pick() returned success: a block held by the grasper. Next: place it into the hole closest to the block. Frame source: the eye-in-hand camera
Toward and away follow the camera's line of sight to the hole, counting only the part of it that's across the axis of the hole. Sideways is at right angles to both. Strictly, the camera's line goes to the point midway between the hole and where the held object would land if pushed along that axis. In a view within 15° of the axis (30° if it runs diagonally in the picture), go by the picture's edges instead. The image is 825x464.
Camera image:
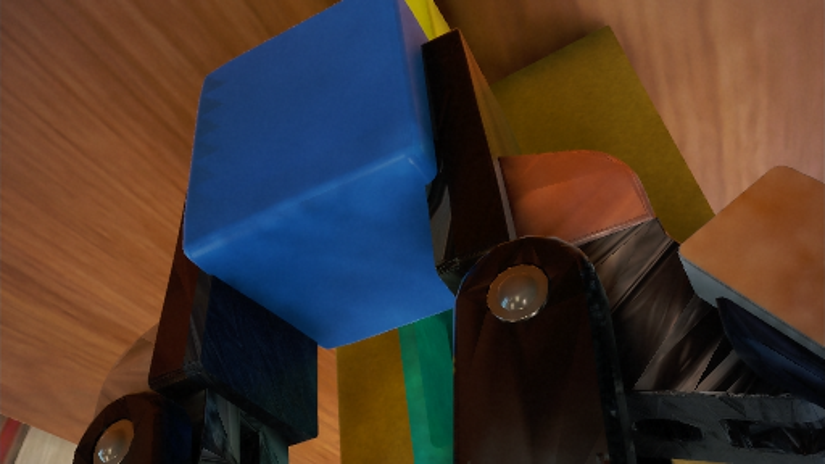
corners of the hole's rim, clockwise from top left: (409, 287), (562, 222), (620, 387), (431, 450)
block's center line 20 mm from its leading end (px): (333, 157)
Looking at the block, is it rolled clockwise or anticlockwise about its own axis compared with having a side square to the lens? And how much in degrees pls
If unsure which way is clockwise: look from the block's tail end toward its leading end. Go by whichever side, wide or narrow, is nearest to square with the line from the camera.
28° clockwise
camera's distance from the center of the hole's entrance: 12.6 cm
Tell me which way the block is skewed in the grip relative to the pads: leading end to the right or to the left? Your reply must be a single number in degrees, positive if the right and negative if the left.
0
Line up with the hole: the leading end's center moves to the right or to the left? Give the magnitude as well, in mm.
0.4 mm right
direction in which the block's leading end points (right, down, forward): [0.45, 0.49, 0.74]
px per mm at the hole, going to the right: 5.3
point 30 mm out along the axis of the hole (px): (424, 250)
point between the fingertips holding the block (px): (358, 142)
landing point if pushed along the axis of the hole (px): (498, 331)
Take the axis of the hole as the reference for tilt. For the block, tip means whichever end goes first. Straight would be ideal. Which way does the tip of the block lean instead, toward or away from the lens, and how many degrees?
Away from the lens, 4°
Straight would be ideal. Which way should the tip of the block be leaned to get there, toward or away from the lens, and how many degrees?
Toward the lens, 4°
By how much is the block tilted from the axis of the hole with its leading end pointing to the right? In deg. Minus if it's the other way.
0
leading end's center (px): (405, 234)
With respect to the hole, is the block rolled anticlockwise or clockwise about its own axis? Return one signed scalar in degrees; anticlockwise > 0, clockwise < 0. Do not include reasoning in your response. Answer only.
-2
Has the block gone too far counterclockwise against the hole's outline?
No
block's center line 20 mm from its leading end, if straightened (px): (329, 154)
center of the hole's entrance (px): (500, 330)
